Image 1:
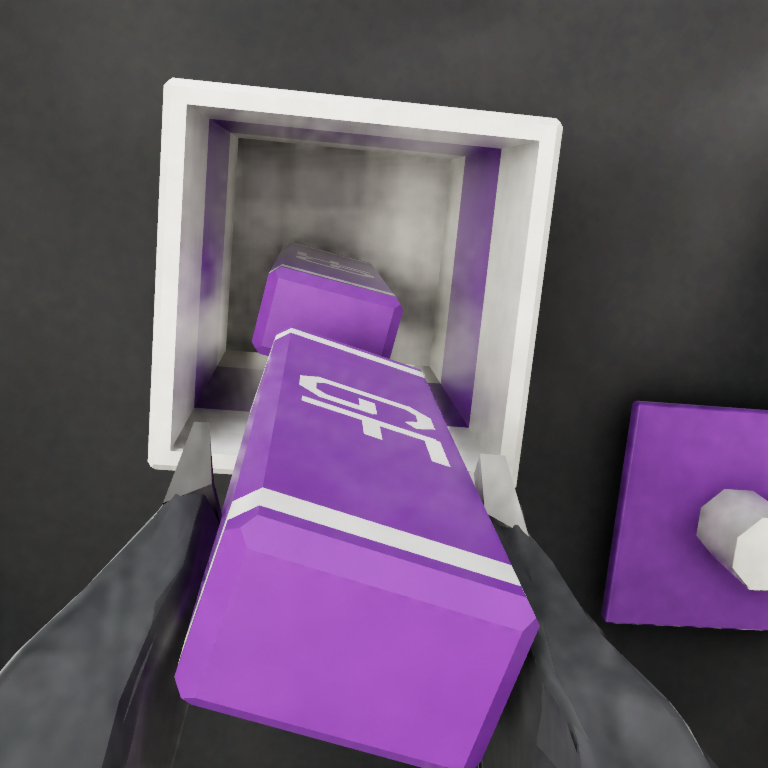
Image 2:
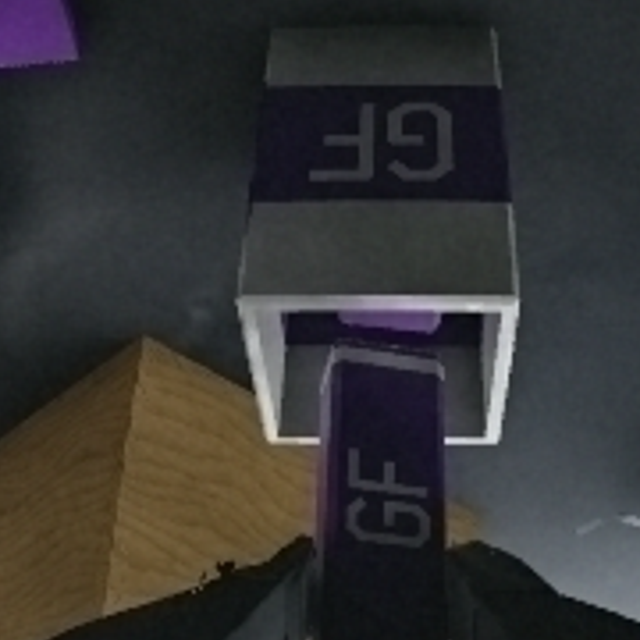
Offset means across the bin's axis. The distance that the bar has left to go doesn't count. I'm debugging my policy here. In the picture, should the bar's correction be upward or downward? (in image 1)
Upward
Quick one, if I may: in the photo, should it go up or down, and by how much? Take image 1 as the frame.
Up, 11.5 mm
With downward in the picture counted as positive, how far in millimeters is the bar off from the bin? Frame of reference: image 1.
+11.5 mm
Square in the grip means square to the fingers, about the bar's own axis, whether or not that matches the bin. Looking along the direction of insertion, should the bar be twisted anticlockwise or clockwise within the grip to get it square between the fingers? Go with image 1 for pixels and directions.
anticlockwise
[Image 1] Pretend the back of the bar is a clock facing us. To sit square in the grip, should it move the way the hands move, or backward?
It should move backward, 14°.
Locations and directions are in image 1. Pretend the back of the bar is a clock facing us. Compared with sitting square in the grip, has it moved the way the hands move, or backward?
It has moved the way the hands move, 14°.
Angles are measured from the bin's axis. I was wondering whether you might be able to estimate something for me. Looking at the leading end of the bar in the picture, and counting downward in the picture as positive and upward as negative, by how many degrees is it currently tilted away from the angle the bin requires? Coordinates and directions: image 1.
-2°
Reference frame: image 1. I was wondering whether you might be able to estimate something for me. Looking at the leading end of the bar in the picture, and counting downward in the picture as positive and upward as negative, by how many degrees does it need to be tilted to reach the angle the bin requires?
+2°
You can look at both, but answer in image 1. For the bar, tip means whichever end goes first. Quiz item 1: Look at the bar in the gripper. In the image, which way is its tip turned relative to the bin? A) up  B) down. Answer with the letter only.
A
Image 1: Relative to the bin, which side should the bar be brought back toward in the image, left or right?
Right
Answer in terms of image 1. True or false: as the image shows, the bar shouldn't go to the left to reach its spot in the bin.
True
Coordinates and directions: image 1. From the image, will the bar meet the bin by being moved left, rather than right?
No
